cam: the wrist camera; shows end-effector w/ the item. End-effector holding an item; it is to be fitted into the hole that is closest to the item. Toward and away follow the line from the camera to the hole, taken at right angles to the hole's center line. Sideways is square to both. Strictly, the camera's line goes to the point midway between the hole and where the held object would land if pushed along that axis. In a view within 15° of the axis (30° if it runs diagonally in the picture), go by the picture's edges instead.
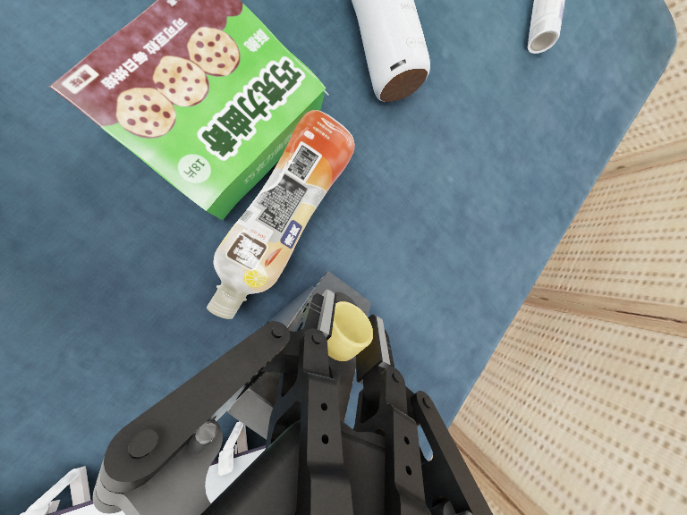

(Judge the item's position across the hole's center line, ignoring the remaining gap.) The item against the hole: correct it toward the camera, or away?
toward the camera

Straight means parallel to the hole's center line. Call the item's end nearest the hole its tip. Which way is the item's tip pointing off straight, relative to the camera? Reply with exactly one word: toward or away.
away

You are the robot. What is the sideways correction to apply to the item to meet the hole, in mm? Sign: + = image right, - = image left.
+5 mm

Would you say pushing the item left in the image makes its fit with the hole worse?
Yes
